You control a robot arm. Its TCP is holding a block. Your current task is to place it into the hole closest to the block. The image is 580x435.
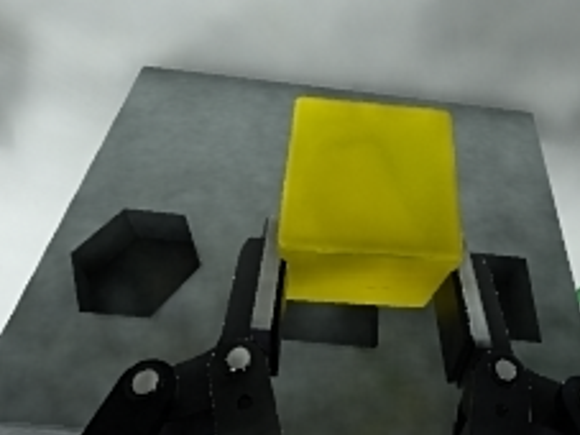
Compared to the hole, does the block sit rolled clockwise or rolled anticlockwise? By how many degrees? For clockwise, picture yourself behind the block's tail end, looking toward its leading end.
anticlockwise, 2 degrees
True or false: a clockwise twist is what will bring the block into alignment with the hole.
True
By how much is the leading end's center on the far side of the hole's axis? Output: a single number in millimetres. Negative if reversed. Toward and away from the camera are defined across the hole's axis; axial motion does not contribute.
4.5
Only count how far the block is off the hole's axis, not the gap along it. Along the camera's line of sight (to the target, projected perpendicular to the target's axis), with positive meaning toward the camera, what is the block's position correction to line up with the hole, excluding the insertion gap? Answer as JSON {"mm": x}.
{"mm": 4.5}
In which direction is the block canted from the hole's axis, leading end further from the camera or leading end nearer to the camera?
further
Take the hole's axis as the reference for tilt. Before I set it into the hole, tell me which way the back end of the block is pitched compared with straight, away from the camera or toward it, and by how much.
Toward the camera by 7°
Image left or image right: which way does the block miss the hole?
Image right
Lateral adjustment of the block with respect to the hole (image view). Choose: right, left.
Left
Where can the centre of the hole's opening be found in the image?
(317, 276)
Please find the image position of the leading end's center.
(355, 235)
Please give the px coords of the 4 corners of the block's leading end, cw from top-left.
(295, 170), (418, 180), (423, 308), (279, 300)
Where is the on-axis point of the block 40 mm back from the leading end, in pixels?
(368, 184)
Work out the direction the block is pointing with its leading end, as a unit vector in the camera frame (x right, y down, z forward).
[-0.12, 0.57, 0.81]
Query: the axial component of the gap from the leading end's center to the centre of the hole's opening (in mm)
30.0 mm
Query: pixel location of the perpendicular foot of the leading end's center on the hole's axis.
(321, 241)
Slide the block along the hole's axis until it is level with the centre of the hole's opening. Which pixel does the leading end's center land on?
(347, 270)
